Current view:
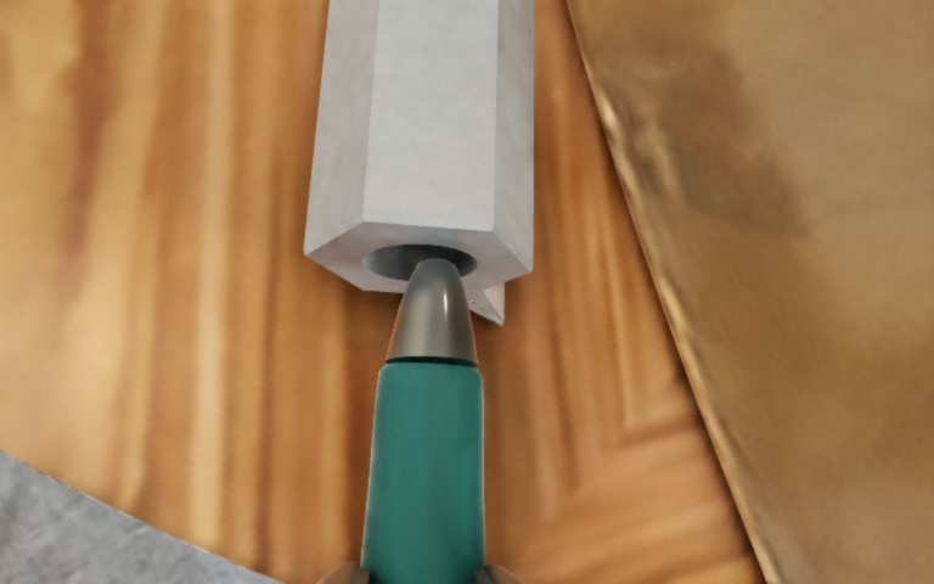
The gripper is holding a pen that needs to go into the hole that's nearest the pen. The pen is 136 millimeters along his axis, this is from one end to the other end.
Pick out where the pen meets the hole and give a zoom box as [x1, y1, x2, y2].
[130, 34, 680, 584]
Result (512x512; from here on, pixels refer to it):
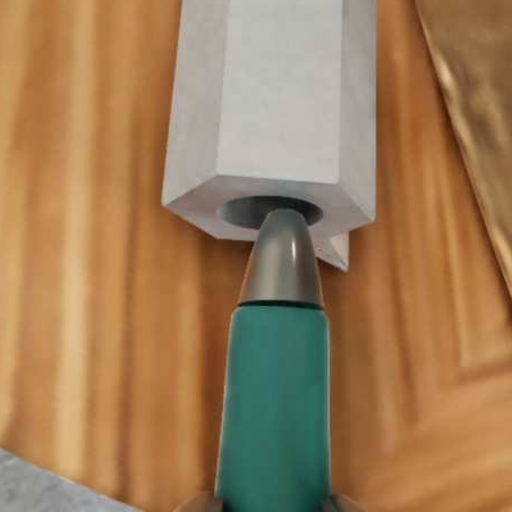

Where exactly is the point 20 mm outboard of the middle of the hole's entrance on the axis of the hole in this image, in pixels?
[260, 396]

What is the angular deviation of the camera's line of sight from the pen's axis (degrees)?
73 deg

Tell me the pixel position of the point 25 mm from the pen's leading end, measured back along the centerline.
[274, 460]

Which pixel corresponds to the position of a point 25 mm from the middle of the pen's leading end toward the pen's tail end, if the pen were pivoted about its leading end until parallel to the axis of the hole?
[273, 460]

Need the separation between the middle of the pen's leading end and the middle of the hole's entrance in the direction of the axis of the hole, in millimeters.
1.2 mm

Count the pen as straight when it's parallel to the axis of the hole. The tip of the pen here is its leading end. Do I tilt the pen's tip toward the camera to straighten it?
No.

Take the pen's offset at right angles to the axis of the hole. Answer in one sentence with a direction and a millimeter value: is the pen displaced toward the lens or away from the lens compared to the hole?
It is displaced 4.2 mm toward the lens.

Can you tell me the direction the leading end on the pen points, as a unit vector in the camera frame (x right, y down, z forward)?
[0.03, -0.97, 0.25]

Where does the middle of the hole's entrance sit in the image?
[270, 214]

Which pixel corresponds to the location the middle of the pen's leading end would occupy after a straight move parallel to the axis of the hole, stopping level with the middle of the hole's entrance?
[285, 201]

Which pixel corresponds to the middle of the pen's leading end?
[285, 212]

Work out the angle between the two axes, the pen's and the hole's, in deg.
4 deg
